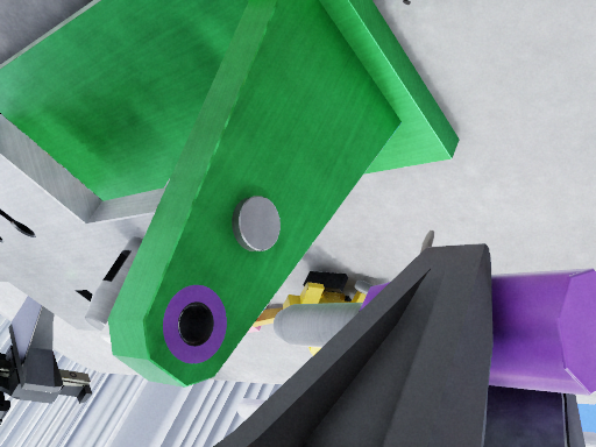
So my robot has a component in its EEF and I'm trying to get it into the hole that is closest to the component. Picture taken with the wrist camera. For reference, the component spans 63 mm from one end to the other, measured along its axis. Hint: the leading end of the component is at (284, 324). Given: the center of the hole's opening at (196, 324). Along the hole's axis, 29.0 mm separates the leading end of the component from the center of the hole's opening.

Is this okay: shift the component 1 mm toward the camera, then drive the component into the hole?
No. Swing the component's back end 8.3 degrees away from the camera, pivoting on its leading end. Then make that move, and guide it straight in.
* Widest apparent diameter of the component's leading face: 34 px
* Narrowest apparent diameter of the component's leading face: 27 px
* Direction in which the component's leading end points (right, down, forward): [-0.60, 0.12, 0.79]
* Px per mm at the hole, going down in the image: 4.4
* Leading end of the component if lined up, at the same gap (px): (282, 326)
